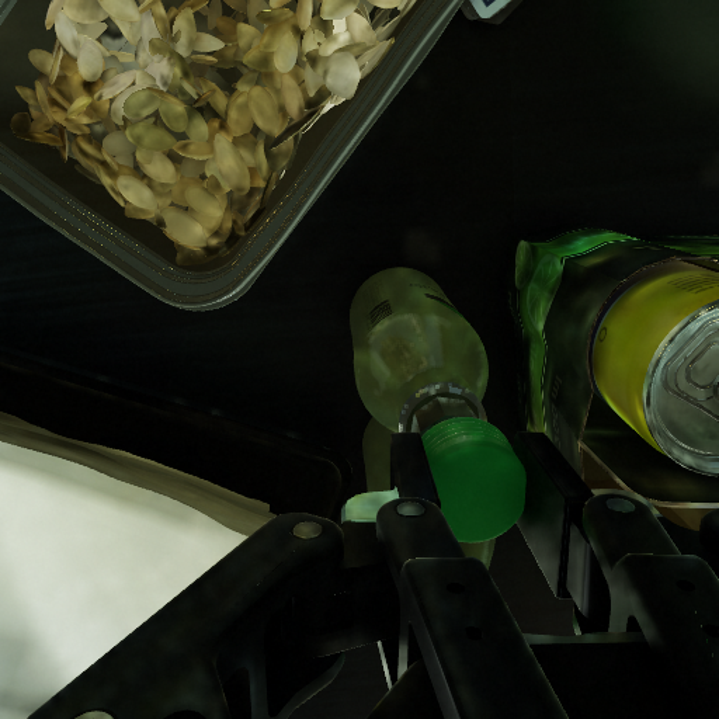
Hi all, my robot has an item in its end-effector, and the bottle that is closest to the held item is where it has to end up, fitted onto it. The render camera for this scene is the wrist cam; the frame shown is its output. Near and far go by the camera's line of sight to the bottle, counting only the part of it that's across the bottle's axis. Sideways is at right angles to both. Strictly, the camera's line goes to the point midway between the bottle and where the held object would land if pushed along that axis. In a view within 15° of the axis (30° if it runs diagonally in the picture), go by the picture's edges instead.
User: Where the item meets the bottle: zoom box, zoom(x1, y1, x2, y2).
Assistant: zoom(370, 390, 560, 580)
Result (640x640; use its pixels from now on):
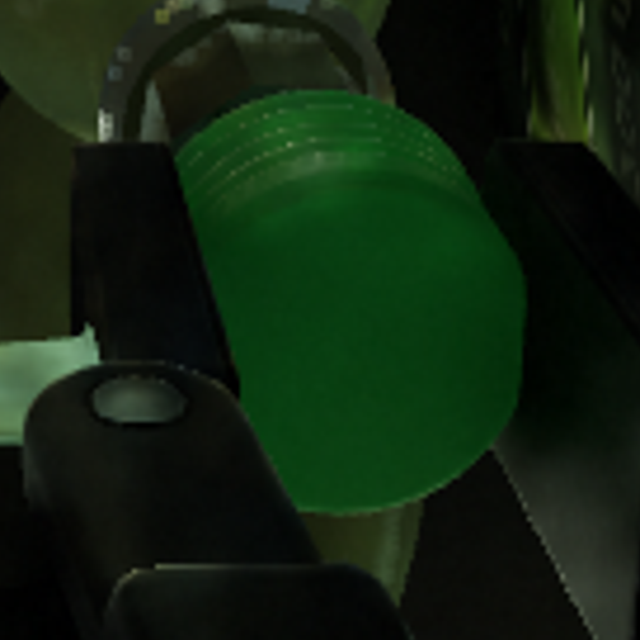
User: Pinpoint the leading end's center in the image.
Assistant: (305, 246)
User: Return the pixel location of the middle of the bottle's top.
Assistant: (280, 201)
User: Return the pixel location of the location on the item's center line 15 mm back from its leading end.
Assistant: (344, 332)
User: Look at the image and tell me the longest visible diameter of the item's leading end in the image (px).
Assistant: 340 px
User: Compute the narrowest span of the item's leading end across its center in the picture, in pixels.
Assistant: 313 px
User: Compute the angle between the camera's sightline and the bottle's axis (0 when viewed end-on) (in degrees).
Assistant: 26°
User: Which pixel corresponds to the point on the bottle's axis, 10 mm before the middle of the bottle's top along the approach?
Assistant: (302, 255)
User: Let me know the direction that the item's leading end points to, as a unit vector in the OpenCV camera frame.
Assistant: [-0.04, -0.24, 0.97]
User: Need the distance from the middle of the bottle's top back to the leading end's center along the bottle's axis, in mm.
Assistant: 12.1 mm
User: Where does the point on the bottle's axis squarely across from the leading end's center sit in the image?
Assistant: (307, 267)
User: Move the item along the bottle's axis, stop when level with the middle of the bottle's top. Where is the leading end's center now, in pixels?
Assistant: (278, 181)
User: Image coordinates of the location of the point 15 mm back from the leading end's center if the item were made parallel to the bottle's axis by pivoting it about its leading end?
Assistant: (343, 340)
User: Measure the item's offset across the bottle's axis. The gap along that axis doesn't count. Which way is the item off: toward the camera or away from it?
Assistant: Toward the camera, 1.7 mm.
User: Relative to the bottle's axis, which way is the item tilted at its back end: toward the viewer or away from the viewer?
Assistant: toward
